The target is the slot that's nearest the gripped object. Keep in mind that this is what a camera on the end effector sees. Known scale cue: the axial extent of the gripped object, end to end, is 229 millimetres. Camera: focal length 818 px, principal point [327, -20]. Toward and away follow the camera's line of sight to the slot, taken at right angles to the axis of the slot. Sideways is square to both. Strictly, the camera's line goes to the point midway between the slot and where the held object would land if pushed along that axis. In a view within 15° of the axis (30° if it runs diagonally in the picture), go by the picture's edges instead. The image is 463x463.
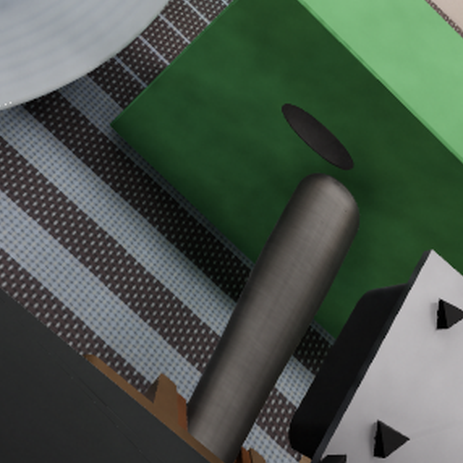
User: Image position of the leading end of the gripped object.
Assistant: [340, 184]
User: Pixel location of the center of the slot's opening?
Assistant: [317, 137]
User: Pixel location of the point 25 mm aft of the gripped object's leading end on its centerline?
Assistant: [300, 258]
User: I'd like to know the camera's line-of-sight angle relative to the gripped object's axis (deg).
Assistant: 51°
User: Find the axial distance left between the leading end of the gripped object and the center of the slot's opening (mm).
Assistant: 4 mm
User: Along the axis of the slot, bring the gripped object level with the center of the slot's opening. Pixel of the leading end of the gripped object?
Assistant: [346, 175]
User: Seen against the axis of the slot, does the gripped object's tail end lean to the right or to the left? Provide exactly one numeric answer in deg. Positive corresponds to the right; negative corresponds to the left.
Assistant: 3
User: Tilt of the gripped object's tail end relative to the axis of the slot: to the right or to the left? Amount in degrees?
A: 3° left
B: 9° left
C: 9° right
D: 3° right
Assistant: D
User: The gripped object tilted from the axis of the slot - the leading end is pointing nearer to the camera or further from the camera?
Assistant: further
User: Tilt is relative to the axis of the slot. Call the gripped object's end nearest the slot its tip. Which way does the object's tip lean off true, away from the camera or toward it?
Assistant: Away
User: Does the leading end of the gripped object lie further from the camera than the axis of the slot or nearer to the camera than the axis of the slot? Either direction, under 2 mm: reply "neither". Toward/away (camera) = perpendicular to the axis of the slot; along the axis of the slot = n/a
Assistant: further
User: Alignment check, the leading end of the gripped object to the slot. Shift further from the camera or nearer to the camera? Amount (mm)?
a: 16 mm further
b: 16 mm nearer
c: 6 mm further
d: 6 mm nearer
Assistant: d
